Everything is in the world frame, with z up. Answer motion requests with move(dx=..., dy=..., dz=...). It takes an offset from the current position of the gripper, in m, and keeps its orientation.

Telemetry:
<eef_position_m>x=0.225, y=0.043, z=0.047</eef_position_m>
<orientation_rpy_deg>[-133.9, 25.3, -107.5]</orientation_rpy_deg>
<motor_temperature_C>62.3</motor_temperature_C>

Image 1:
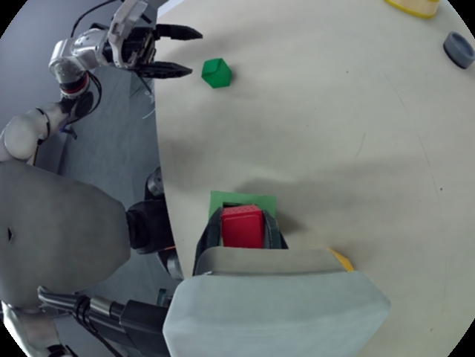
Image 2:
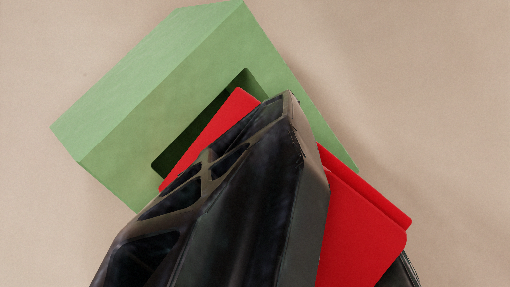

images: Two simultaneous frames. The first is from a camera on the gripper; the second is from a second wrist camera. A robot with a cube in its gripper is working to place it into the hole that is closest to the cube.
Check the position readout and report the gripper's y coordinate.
0.043 m
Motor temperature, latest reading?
62.3 C
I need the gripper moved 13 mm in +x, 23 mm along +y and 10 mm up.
move(dx=0.013, dy=0.023, dz=0.010)
